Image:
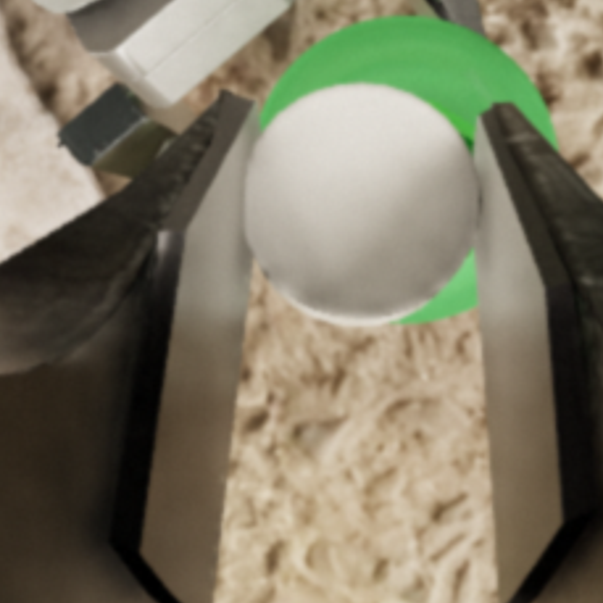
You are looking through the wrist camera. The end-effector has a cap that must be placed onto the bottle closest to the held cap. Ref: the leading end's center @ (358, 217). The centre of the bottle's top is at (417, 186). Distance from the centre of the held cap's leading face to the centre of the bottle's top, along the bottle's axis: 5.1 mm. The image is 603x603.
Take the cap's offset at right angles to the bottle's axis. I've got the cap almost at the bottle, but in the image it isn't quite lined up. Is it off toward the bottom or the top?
bottom
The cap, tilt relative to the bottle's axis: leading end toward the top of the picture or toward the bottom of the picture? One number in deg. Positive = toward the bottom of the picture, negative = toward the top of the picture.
13
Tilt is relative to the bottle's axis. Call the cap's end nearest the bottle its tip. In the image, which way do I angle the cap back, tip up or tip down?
Tip up
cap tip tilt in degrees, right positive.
-3
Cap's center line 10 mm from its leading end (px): (360, 204)
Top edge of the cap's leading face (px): (357, 111)
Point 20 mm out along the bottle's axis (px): (420, 192)
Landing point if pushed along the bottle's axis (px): (359, 215)
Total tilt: 14 degrees
